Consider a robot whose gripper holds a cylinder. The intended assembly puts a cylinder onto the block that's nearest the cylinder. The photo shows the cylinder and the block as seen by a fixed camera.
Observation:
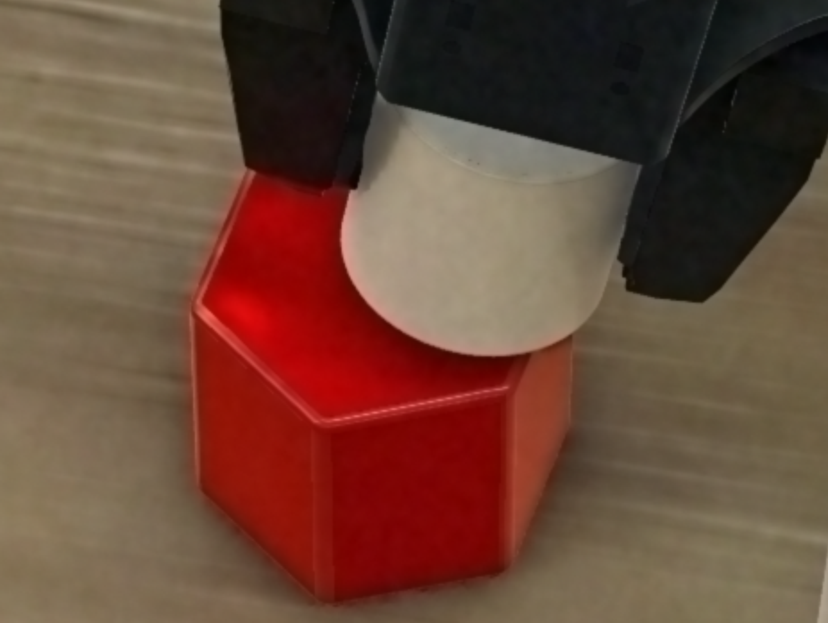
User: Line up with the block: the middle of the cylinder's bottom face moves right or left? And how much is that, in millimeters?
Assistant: left, 9.9 mm
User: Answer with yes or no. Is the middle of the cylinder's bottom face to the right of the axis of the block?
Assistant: yes
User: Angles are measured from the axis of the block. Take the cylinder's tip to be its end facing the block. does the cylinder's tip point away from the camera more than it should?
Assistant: no
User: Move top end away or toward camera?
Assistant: toward
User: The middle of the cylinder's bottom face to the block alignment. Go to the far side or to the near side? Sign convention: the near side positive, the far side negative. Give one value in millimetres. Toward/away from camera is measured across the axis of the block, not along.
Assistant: -1.9
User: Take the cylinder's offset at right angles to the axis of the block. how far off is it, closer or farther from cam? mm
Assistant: closer, 1.9 mm
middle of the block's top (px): (383, 269)
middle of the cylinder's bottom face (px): (473, 254)
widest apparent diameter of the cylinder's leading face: 270 px
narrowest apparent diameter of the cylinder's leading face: 201 px
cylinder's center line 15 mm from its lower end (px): (497, 162)
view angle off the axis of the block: 32°
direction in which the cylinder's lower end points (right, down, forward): [-0.10, 0.59, 0.80]
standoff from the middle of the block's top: 5.8 mm
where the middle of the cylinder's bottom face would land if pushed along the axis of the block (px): (473, 282)
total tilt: 13°
